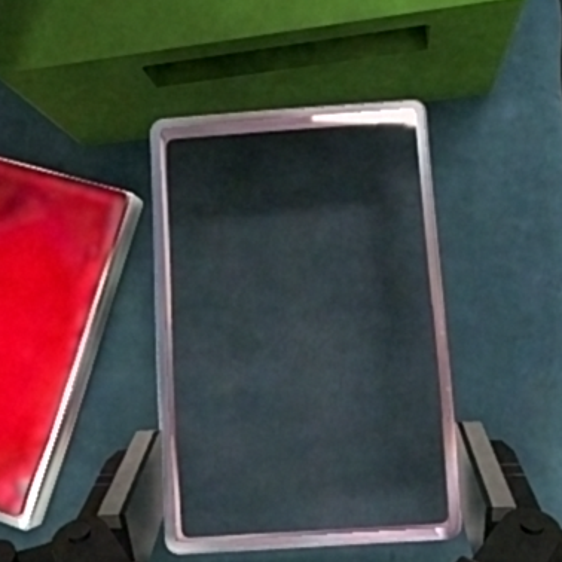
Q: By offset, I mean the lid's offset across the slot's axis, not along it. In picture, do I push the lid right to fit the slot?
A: Yes
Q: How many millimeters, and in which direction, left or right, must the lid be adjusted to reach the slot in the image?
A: 0.9 mm, right
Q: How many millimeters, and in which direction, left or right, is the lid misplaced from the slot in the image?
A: 0.9 mm, left
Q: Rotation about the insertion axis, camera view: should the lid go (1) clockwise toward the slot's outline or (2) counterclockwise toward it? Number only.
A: 2
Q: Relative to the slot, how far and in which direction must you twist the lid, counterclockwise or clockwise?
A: Twist it 4° counterclockwise.
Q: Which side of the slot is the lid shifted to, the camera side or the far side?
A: The far side, 9.9 mm.
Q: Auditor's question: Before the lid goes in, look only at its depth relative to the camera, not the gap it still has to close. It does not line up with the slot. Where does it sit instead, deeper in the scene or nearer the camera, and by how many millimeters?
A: Deeper in the scene, 9.9 mm
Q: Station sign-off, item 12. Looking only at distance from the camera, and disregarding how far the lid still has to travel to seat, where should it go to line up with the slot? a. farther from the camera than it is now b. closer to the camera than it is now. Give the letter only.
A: b
